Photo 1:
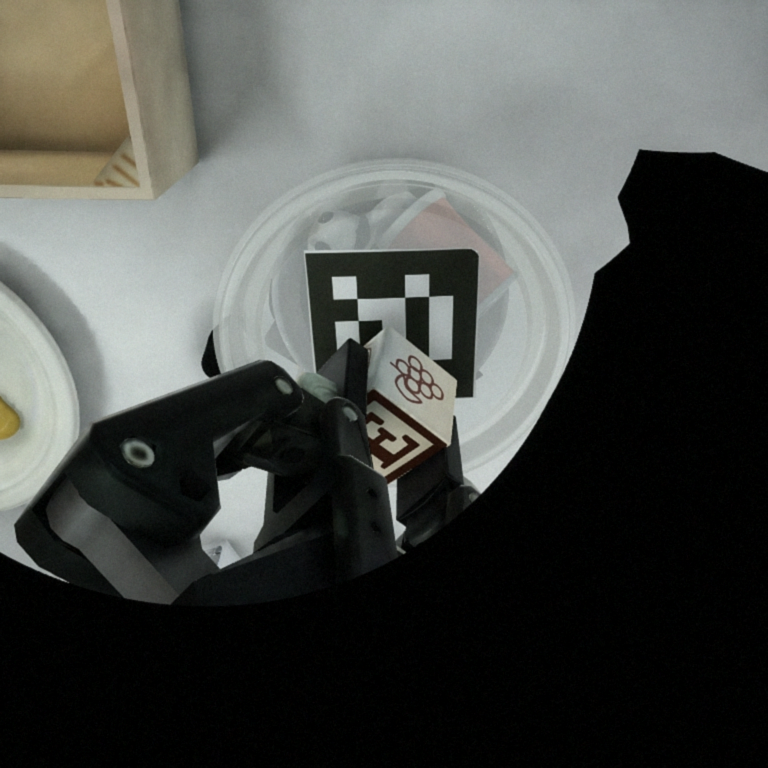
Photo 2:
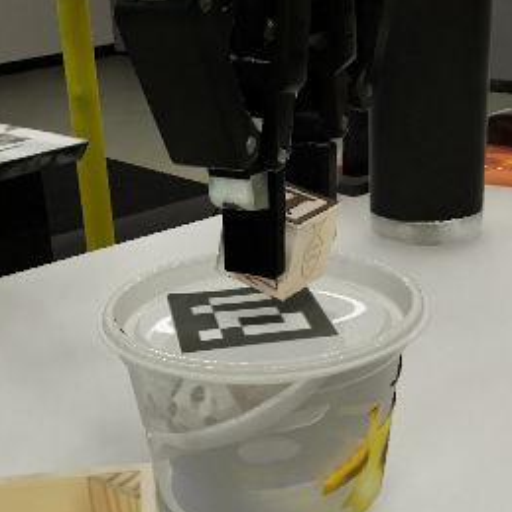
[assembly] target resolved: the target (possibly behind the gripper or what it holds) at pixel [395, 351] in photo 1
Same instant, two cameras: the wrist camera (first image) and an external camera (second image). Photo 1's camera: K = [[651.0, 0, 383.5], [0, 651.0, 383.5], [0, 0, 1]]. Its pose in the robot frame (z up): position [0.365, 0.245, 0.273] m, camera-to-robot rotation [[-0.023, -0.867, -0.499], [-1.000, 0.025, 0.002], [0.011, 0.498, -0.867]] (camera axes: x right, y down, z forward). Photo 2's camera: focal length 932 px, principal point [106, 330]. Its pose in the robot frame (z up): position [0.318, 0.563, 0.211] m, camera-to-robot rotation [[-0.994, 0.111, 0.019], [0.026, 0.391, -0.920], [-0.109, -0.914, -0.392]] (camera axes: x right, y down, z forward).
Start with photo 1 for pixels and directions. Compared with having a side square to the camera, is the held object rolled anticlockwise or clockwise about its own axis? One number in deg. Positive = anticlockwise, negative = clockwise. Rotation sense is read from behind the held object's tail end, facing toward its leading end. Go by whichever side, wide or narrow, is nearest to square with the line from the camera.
-32

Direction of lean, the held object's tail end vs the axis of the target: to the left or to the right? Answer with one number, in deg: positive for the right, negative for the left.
-10

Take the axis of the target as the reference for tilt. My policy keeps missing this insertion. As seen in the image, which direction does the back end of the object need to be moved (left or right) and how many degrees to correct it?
Right, 10 degrees

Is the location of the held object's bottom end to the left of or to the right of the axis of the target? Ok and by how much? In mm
1 mm left

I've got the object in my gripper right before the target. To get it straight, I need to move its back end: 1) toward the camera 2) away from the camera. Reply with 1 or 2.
1

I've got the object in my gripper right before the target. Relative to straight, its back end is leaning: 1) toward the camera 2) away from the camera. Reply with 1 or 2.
2

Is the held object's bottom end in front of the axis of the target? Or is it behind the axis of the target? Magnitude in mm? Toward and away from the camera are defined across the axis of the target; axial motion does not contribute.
4 mm behind

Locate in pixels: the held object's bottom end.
[392, 376]

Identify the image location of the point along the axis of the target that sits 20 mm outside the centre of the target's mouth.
[396, 381]

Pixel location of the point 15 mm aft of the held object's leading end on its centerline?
[386, 407]

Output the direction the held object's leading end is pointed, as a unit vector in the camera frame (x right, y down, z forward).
[0.15, -0.64, 0.75]

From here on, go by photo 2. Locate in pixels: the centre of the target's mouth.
[258, 296]

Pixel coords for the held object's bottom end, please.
[270, 273]

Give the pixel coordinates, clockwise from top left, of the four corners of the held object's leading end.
[214, 271], [258, 246], [325, 275], [282, 302]

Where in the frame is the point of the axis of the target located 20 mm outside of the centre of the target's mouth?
[256, 245]

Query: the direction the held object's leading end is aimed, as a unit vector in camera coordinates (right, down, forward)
[-0.08, 0.84, 0.53]

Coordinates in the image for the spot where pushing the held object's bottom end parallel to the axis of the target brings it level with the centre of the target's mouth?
[271, 296]

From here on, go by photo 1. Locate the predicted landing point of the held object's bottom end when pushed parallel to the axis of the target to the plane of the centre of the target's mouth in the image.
[392, 363]
